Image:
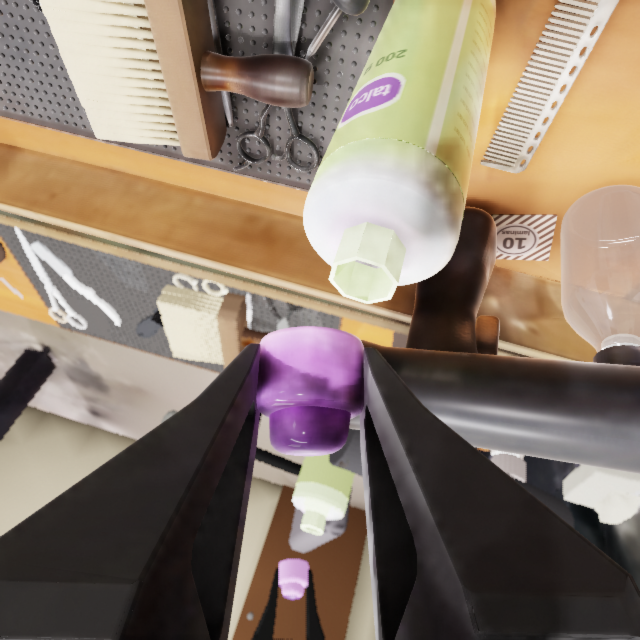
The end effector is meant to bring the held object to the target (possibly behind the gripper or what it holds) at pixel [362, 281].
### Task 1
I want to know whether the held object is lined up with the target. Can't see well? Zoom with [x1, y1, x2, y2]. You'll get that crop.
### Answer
[130, 140, 520, 530]
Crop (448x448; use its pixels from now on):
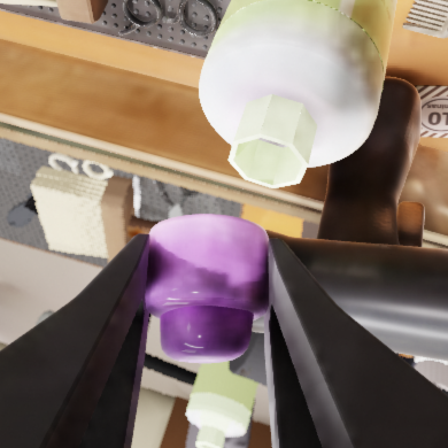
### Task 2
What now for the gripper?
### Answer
Swing the held object's back end 17° left and 9° closer to the camera, pivoting on its leading end. Shift the held object 8.2 mm right and 6.7 mm farther from the camera. Then guide it straight on.
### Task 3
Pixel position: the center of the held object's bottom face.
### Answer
(208, 234)
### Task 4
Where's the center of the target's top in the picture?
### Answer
(266, 162)
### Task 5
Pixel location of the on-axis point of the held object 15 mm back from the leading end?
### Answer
(207, 299)
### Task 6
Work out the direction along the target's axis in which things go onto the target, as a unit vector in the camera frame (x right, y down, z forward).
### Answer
[0.28, -0.79, 0.54]
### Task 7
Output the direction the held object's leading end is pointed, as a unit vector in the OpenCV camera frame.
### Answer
[0.01, -0.92, 0.39]
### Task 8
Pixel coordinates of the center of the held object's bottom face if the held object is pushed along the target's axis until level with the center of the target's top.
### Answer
(242, 137)
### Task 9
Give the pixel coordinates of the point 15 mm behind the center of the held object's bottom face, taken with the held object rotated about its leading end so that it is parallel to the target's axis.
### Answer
(188, 292)
